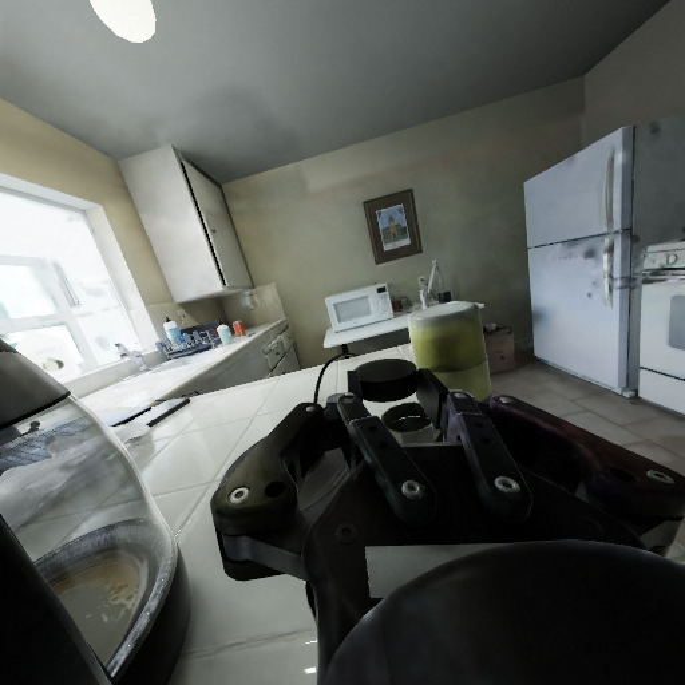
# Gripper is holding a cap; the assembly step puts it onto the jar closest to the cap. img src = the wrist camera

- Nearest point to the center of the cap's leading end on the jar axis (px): (402, 389)
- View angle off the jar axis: 58°
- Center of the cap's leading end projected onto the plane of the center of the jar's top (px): (391, 412)
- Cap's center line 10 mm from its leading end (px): (384, 374)
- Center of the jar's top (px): (408, 416)
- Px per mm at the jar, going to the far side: 0.8
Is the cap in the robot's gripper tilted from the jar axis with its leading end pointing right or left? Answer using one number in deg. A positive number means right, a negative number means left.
-5
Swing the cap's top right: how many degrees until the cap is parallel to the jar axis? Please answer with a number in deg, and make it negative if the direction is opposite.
-5
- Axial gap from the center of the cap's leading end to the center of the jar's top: 20.1 mm
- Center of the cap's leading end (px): (385, 387)
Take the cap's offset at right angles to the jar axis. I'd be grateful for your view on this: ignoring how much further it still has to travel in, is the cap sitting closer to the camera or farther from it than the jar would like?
farther
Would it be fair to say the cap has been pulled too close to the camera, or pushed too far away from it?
pushed
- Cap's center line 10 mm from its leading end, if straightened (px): (382, 374)
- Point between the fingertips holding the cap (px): (386, 382)
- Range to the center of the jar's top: 18.3 cm
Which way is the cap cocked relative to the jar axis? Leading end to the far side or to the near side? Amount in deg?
0°
